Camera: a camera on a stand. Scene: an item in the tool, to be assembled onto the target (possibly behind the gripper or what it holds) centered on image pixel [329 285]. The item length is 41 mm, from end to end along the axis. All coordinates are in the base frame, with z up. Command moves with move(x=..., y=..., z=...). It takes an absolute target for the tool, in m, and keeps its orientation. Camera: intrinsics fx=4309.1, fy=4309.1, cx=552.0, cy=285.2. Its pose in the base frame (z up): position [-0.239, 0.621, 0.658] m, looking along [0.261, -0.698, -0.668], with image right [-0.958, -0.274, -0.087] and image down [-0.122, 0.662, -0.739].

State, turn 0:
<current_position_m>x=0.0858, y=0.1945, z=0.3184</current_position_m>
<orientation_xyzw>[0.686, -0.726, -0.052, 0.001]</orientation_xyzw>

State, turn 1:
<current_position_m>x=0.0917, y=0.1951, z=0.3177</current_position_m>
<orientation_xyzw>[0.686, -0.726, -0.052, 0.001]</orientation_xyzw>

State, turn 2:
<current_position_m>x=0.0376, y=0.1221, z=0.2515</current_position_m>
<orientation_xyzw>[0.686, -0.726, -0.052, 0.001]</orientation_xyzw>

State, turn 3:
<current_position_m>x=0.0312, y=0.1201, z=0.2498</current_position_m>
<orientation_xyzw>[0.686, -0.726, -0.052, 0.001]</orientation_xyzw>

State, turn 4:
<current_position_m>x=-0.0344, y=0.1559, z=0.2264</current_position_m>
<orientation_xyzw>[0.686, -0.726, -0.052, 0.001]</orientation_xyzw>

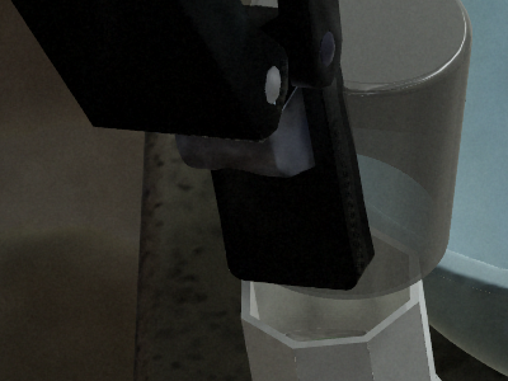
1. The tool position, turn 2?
x=0.0376, y=0.1221, z=0.2515
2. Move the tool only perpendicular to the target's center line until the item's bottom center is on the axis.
move(x=-0.0325, y=0.1579, z=0.2264)
